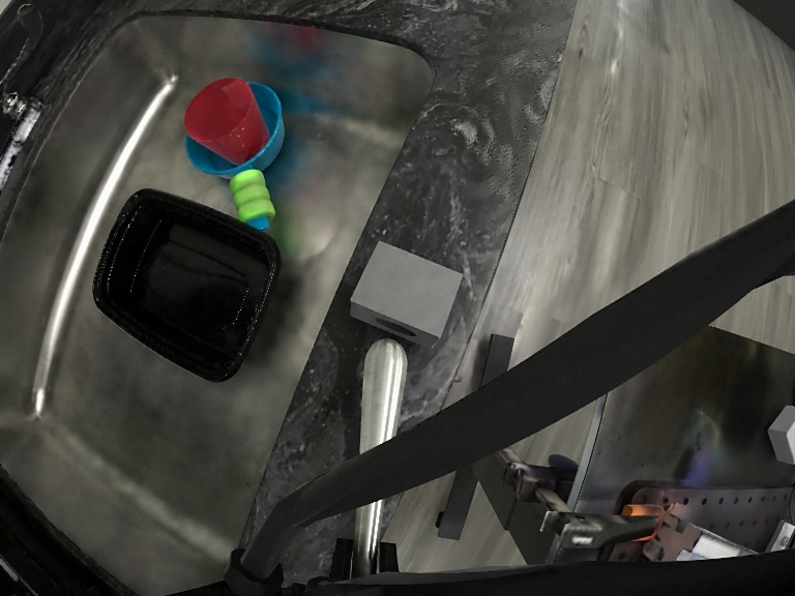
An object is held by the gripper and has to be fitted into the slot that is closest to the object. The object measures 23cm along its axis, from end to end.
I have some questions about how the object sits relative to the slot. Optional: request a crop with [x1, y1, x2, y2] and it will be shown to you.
[290, 280, 460, 450]
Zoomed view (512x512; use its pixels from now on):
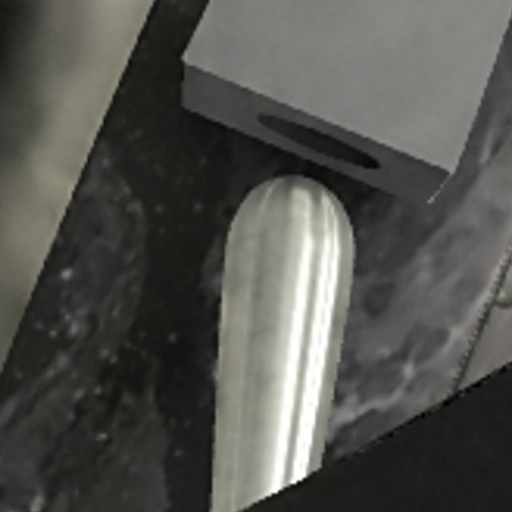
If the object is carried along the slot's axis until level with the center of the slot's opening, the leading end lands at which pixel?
[315, 136]
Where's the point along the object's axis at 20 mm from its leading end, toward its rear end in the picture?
[286, 291]
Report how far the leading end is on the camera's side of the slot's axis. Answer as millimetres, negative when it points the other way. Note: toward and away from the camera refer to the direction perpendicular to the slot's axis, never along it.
2.1
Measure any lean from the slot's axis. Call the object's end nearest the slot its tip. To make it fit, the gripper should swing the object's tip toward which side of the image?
Right
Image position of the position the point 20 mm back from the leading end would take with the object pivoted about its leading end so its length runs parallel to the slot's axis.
[251, 287]
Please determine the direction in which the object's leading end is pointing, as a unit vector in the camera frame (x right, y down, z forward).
[0.09, -0.85, 0.52]
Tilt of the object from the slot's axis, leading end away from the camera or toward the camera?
Away
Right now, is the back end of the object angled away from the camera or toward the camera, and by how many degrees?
Toward the camera, 10 degrees
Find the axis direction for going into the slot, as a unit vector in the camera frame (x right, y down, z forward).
[0.36, -0.85, 0.38]
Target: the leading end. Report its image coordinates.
[298, 176]
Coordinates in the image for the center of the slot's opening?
[318, 141]
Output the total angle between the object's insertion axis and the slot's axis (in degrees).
18
